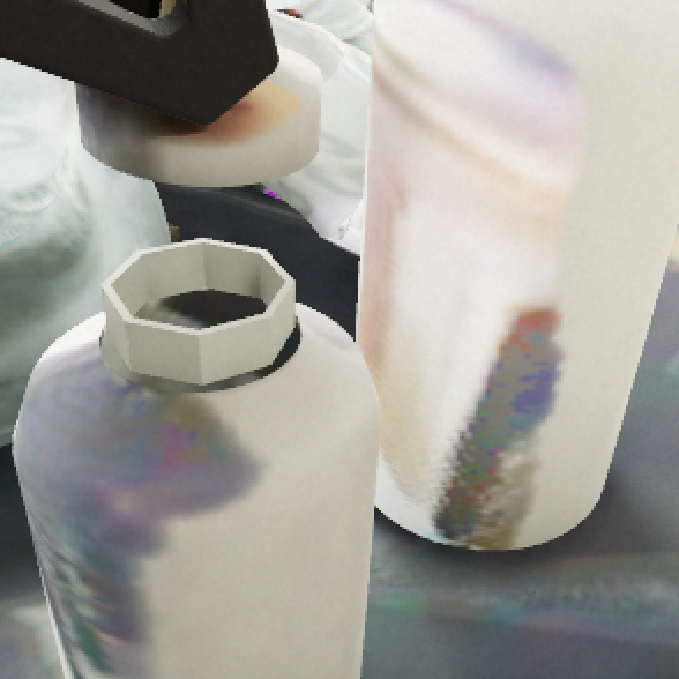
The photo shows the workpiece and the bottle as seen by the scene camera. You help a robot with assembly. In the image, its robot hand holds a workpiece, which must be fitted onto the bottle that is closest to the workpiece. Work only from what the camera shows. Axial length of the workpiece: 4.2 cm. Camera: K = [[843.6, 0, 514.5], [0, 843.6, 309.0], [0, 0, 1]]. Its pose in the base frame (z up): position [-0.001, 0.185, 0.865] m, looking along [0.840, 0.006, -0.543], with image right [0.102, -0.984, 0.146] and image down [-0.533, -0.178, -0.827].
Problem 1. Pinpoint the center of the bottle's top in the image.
(200, 282)
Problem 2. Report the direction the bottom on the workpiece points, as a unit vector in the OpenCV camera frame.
[-0.17, 0.83, 0.54]
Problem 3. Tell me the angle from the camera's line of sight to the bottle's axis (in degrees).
58°
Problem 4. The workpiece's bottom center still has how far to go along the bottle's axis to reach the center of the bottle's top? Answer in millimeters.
23.4 mm
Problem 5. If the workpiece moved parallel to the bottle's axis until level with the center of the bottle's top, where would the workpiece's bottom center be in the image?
(212, 261)
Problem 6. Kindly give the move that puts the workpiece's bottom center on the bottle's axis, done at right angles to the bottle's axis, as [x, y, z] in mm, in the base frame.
[-7.1, -0.9, 0.0]
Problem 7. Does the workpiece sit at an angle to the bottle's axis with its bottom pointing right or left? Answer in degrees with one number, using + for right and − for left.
-1
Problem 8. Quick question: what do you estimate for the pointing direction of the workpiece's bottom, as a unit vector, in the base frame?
[-0.01, 0.02, -1.00]
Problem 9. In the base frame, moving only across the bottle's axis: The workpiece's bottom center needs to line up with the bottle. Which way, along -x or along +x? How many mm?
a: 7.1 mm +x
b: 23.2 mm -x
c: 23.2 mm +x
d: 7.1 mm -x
d
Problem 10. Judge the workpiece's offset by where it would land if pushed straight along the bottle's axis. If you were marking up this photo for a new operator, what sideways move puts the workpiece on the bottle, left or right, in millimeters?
Left, 2.1 mm
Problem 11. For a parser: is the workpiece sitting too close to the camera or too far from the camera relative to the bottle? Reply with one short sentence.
It is too far from the camera.
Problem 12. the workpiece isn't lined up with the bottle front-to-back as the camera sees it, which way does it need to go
forward, toward the camera
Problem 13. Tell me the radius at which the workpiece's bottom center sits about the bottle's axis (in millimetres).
7.2 mm
